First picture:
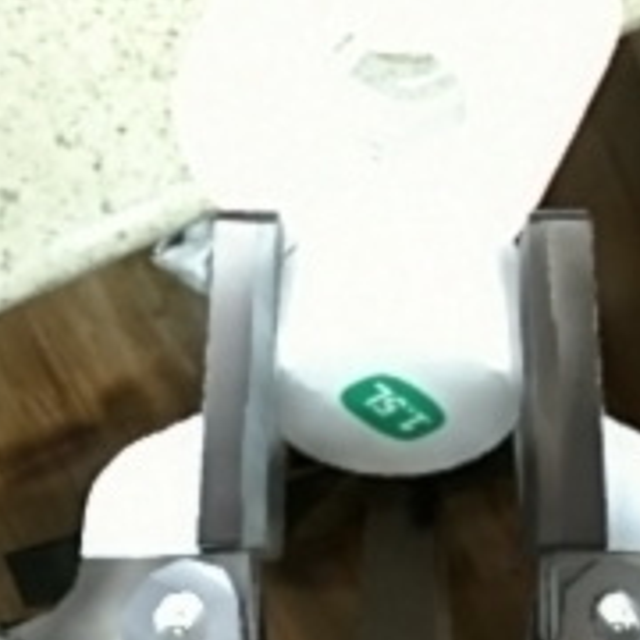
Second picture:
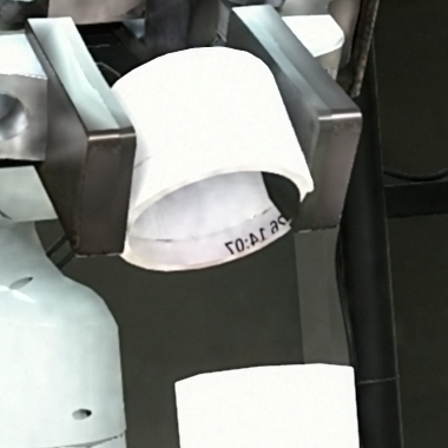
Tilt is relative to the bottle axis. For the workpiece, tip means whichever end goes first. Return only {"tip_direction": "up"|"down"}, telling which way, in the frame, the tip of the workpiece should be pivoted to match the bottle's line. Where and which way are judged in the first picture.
{"tip_direction": "down"}

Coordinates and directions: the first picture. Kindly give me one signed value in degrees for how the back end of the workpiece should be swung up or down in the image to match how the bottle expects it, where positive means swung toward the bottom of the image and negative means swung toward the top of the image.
-29°

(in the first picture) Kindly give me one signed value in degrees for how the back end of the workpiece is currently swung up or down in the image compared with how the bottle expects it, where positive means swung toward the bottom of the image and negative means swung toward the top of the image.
+29°

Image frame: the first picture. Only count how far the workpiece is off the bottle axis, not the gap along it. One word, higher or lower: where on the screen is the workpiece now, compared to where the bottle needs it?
lower
